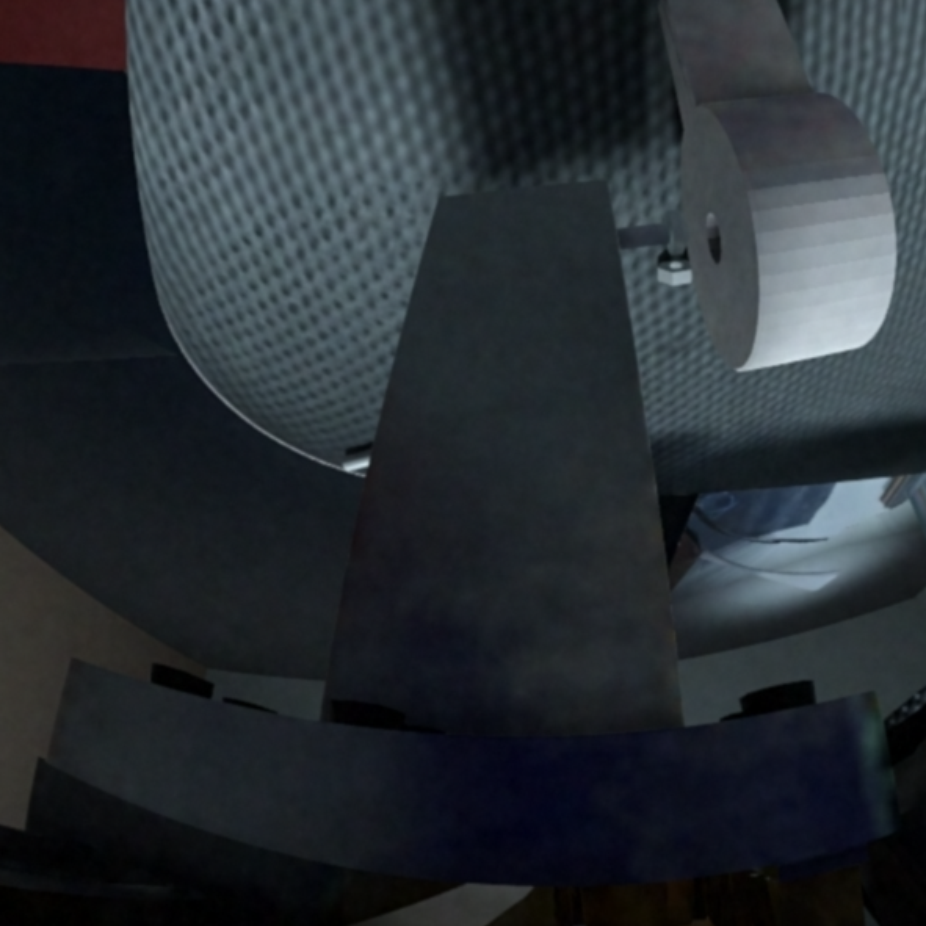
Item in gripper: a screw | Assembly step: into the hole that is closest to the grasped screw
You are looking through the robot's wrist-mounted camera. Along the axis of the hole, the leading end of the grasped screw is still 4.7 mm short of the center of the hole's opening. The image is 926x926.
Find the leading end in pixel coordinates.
[686, 230]
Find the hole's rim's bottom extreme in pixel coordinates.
[717, 264]
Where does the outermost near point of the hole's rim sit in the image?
[720, 237]
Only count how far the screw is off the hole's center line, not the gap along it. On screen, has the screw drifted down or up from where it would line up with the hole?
Up
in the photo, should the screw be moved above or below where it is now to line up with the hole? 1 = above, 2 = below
2
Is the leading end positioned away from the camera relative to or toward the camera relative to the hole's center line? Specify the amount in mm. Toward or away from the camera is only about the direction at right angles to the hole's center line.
toward, 3 mm
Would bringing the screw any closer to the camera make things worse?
Yes
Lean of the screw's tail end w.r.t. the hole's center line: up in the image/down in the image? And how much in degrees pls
up, 1°
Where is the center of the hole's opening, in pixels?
[713, 238]
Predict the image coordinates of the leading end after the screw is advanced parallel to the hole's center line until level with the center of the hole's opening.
[717, 226]
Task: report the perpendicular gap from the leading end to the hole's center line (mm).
3 mm
